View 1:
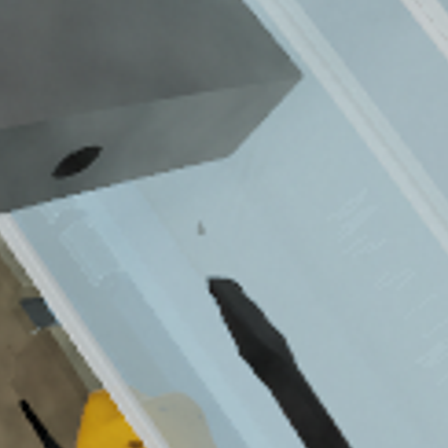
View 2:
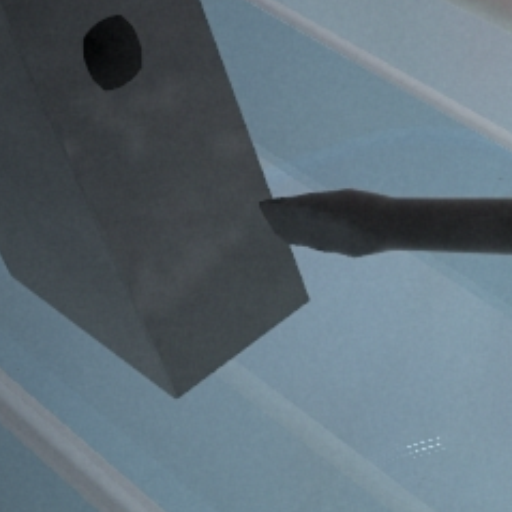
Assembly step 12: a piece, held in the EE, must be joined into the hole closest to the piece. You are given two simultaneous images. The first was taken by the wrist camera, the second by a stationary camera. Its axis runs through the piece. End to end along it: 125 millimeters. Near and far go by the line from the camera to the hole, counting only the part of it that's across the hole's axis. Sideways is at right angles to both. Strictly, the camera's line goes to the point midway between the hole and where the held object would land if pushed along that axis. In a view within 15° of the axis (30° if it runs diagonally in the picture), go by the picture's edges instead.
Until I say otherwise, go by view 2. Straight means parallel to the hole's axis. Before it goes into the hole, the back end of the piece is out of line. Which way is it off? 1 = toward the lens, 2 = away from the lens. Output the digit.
1
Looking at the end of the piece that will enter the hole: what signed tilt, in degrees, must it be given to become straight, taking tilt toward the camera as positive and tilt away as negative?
12°
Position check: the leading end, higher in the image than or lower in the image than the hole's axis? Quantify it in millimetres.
5.2 mm lower
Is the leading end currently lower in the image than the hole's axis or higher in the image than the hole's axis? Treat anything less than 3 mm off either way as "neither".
lower
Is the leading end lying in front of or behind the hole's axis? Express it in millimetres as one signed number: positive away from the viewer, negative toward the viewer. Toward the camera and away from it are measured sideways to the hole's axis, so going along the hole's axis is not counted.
7.7
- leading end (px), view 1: x=218, y=279
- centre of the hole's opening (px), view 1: x=77, y=162
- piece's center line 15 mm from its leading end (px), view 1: x=278, y=371
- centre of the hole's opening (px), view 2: x=113, y=53
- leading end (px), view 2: x=271, y=221
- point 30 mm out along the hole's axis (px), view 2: x=323, y=179
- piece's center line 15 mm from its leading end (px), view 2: x=384, y=223
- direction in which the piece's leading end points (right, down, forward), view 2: [-0.74, -0.04, 0.67]
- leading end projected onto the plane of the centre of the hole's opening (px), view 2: x=140, y=138
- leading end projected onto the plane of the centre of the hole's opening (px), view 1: x=125, y=154
